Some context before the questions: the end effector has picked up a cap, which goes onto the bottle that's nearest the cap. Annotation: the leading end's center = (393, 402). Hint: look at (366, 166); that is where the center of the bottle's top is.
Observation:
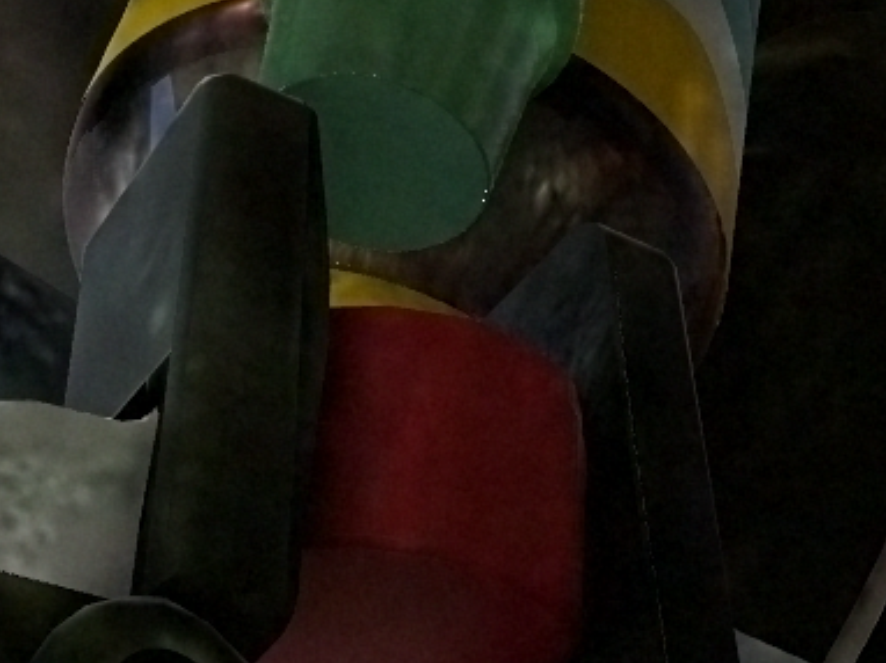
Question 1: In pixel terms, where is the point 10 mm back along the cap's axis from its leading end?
(378, 555)
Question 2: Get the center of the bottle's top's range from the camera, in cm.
13.8 cm
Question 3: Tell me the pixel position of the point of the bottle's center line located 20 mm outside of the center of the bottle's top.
(300, 386)
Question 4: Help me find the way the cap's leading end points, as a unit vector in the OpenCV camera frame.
[0.11, -0.78, 0.61]
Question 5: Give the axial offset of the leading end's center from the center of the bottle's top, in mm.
21.6 mm
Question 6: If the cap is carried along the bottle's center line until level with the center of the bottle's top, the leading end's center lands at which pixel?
(456, 158)
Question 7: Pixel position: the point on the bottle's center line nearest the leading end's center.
(294, 407)
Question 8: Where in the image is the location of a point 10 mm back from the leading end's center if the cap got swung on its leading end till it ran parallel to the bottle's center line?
(359, 538)
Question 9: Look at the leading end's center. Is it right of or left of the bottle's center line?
right
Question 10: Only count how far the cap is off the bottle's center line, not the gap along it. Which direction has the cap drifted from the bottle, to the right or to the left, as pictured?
It has drifted to the right.
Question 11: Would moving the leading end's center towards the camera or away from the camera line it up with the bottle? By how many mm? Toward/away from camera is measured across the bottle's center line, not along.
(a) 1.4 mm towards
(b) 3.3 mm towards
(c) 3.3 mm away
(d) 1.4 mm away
c
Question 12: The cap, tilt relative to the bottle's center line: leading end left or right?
left
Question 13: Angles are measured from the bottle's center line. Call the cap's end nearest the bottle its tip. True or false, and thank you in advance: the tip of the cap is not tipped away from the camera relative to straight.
True
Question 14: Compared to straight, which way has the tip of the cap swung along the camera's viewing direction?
Toward the camera
